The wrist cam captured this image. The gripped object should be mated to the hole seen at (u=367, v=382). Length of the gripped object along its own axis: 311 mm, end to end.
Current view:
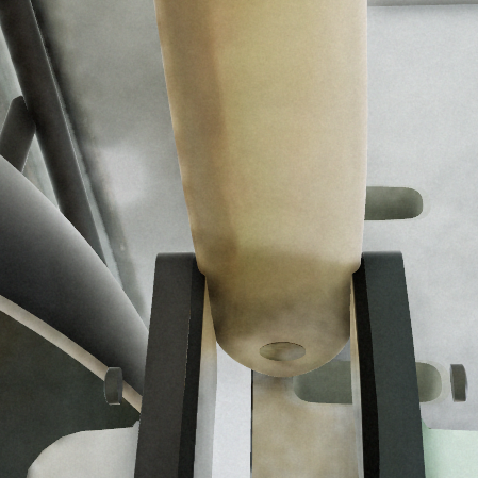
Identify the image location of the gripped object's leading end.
[284, 359]
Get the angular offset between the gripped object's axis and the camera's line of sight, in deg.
23°
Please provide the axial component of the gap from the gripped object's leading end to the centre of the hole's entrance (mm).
3.3 mm
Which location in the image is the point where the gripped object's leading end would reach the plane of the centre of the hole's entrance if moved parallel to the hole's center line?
[284, 371]
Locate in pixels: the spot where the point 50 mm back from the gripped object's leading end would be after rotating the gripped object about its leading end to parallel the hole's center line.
[275, 130]
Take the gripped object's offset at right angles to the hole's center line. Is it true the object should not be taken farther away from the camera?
Yes
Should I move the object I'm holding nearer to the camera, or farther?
I should move it nearer.
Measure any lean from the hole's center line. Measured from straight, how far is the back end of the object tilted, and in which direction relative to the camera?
9°, toward the camera
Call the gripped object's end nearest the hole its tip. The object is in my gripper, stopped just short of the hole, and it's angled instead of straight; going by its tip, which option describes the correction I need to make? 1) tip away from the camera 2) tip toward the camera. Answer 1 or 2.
2
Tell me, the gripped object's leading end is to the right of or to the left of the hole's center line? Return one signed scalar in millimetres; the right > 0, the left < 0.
-11.9
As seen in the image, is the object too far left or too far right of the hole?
Too far left
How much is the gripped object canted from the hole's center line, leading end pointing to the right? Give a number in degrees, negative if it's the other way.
1
